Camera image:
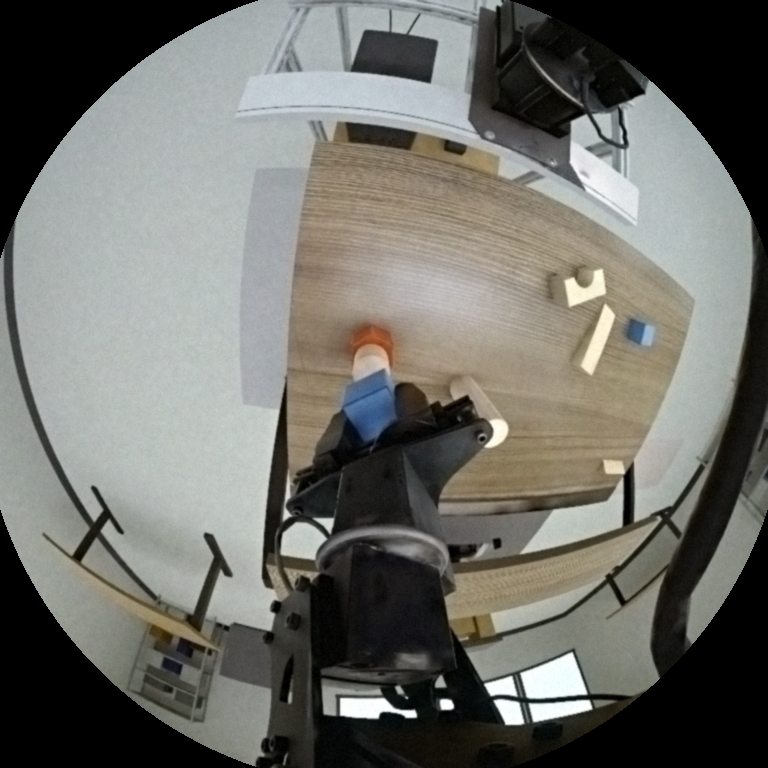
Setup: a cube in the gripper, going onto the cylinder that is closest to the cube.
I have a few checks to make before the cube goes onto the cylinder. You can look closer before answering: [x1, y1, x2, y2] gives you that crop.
[330, 350, 430, 450]
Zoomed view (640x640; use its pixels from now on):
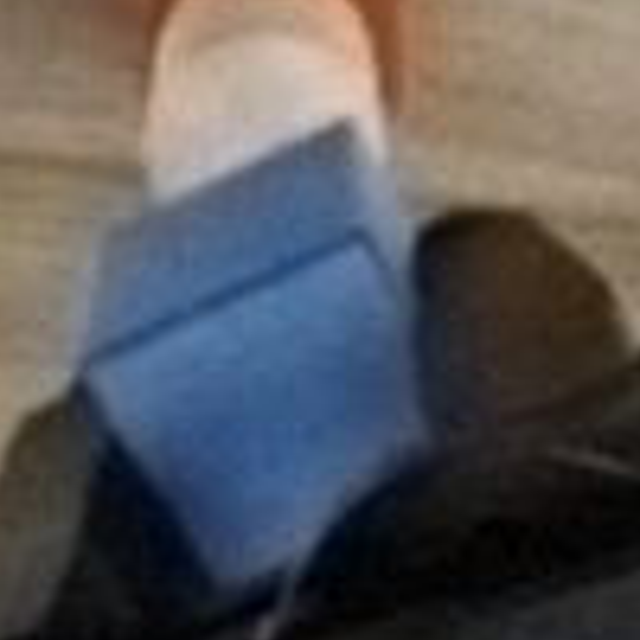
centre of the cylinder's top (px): (264, 149)
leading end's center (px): (283, 283)
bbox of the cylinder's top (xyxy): [144, 34, 384, 259]
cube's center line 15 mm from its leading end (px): (286, 350)
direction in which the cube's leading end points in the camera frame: [-0.05, -0.40, 0.92]
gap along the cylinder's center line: 30.3 mm
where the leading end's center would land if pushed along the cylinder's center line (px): (278, 170)

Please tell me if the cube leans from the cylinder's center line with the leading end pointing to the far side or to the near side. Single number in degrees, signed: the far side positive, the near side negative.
1

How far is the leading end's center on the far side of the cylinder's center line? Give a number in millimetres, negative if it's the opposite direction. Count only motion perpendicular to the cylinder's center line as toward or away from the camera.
2.7

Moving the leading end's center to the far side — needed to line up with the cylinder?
no
